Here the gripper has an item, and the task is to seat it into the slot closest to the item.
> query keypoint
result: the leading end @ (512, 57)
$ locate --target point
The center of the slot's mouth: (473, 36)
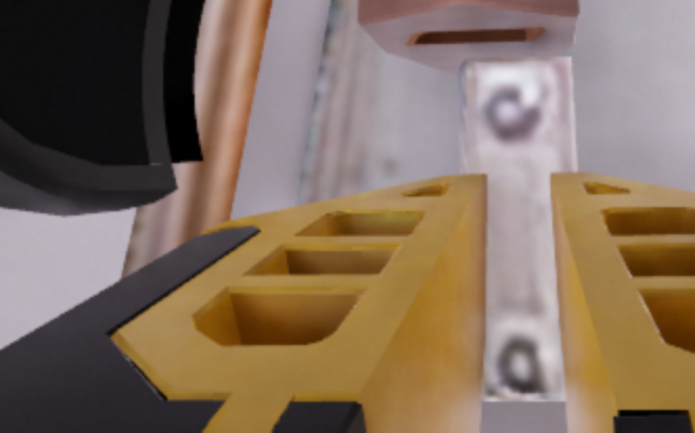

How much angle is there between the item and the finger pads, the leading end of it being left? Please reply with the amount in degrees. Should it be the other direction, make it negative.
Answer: 0

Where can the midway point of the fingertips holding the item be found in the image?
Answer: (517, 208)

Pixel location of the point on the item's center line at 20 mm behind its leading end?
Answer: (518, 200)

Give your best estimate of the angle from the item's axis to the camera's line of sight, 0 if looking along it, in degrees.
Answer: 84

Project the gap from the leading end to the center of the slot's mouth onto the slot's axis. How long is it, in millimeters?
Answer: 3.1 mm

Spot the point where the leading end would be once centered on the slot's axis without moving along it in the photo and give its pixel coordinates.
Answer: (473, 57)

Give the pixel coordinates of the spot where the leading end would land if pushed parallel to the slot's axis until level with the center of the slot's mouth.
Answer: (512, 36)

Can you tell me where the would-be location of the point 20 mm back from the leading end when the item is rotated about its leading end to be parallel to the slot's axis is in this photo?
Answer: (516, 201)
